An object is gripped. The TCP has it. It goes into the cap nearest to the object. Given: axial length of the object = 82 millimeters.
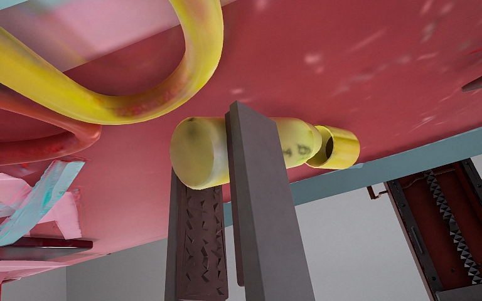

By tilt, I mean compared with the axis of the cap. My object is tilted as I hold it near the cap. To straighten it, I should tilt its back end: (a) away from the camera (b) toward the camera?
a

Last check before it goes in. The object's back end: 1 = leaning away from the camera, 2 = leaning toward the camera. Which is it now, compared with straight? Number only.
2

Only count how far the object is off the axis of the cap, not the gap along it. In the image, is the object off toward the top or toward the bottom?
Top

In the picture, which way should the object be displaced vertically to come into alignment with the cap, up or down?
Down

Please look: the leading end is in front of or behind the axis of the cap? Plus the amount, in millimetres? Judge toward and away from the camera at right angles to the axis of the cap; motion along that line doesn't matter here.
Behind, 0.5 mm

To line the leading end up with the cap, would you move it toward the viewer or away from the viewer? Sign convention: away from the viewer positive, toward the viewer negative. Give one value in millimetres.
-0.5

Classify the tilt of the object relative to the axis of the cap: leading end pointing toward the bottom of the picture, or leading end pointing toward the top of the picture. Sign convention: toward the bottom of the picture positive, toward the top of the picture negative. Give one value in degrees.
-7

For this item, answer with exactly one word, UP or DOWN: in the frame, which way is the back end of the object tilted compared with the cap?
DOWN

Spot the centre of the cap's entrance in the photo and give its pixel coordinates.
(316, 145)

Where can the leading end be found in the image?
(306, 140)

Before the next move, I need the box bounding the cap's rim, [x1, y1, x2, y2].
[301, 126, 333, 165]

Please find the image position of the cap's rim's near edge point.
(333, 148)

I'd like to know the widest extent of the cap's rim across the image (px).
39 px

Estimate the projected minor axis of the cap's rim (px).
32 px

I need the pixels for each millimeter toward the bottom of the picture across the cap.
1.8

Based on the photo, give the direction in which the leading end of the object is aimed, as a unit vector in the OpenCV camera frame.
[0.63, -0.08, 0.78]

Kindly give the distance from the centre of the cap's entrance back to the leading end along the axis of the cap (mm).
8.5 mm

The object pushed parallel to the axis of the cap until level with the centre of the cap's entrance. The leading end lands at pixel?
(316, 141)

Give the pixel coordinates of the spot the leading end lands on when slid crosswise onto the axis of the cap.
(306, 144)

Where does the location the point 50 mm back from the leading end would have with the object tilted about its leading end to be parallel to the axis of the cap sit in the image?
(234, 129)
